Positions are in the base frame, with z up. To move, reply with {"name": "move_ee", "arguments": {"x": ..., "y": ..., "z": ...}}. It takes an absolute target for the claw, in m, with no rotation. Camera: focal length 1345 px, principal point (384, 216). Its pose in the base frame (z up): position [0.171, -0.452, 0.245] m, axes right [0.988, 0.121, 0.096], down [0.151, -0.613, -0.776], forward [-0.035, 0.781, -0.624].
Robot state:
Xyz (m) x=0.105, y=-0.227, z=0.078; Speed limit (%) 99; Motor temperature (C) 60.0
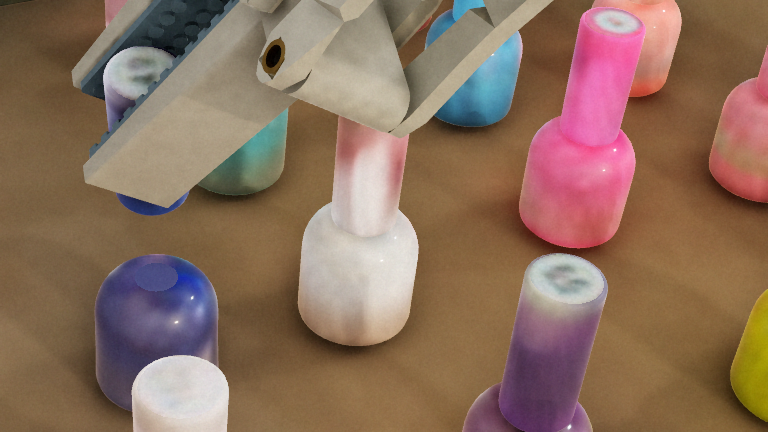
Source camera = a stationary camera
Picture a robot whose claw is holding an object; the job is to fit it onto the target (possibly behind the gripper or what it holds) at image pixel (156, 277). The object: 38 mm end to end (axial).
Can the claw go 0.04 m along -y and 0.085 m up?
{"name": "move_ee", "arguments": {"x": 0.105, "y": -0.267, "z": 0.163}}
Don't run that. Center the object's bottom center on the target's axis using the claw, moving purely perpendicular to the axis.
{"name": "move_ee", "arguments": {"x": 0.106, "y": -0.228, "z": 0.078}}
